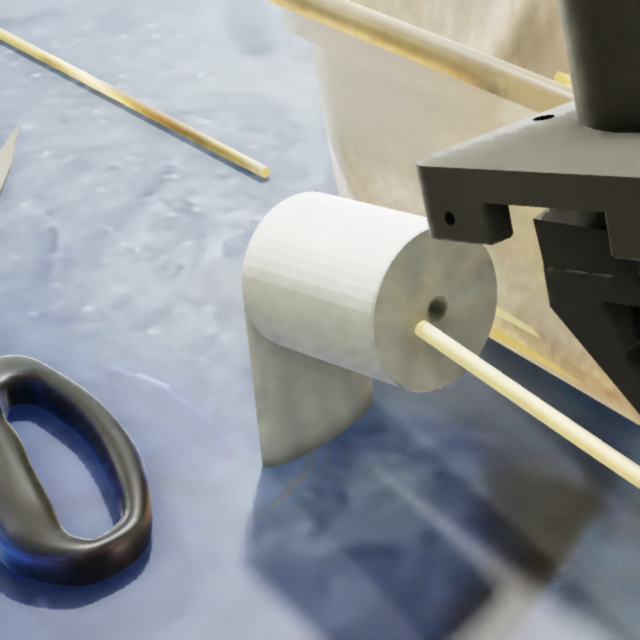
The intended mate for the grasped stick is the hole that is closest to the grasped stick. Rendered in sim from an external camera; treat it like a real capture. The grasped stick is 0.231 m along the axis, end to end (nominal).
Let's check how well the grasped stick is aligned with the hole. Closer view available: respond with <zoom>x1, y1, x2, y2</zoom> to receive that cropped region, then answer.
<zoom>360, 270, 500, 410</zoom>
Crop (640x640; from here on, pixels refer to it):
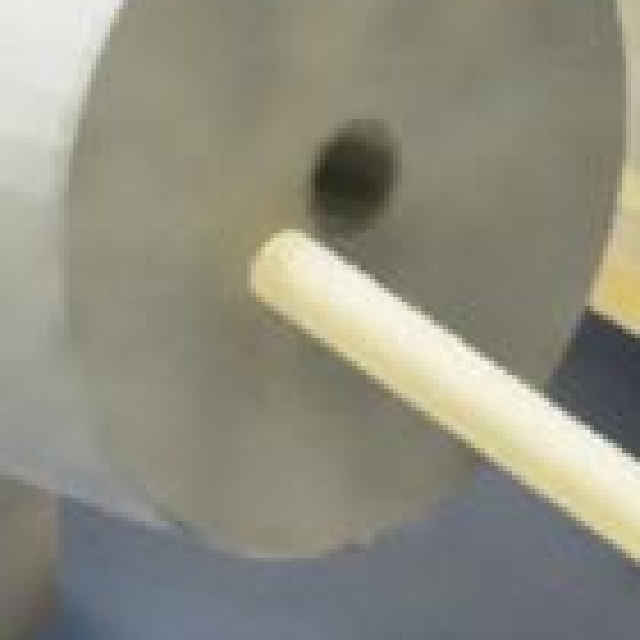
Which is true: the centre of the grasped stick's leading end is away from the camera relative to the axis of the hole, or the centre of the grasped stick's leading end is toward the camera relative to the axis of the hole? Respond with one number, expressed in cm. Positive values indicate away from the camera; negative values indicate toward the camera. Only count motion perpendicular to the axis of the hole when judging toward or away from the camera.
-0.48
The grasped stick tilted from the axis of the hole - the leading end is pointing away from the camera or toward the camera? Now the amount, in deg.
7.7° toward
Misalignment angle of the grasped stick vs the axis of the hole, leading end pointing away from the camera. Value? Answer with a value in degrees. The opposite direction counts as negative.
-7.7
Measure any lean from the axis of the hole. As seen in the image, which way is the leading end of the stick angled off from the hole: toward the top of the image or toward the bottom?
top
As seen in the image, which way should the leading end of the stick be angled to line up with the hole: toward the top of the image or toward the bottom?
bottom
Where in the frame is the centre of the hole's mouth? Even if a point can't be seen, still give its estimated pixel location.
[353, 177]
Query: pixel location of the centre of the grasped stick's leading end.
[278, 263]
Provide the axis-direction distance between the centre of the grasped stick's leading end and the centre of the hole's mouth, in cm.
0.14
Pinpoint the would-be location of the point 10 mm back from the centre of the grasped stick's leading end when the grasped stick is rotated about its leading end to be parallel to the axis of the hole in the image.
[415, 305]
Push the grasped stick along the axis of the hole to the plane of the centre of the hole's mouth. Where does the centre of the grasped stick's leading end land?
[259, 257]
